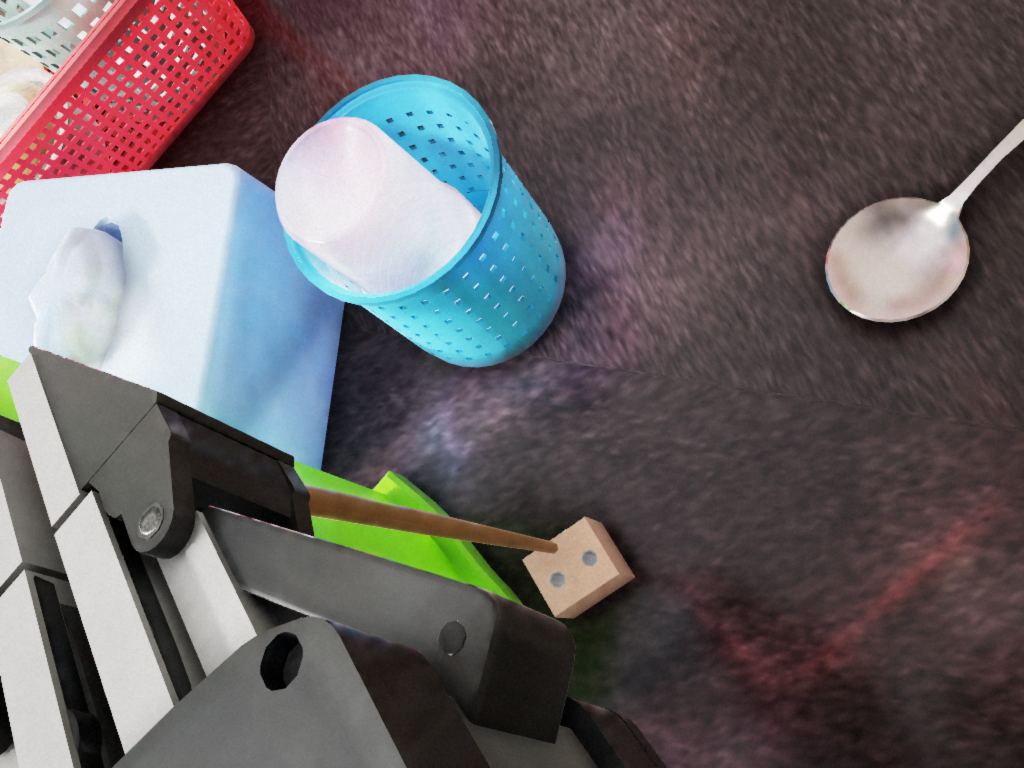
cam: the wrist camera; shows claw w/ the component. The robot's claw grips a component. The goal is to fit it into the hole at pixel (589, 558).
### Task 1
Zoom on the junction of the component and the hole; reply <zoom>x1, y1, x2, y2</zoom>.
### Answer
<zoom>510, 500, 610, 600</zoom>
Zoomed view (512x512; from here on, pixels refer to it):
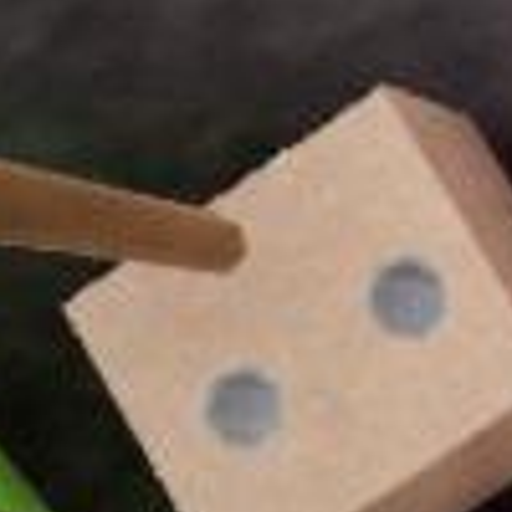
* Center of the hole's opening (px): (406, 298)
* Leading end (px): (217, 245)
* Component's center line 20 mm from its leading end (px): (122, 226)
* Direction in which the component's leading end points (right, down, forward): [0.37, 0.22, 0.90]
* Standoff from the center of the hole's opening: 21.1 mm
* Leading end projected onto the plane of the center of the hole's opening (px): (306, 267)
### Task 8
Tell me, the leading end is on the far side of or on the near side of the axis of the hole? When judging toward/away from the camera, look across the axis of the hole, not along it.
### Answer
Far side
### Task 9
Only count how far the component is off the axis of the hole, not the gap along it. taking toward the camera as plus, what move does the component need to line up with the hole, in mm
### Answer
+8.4 mm
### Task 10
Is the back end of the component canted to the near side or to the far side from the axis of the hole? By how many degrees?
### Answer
0°
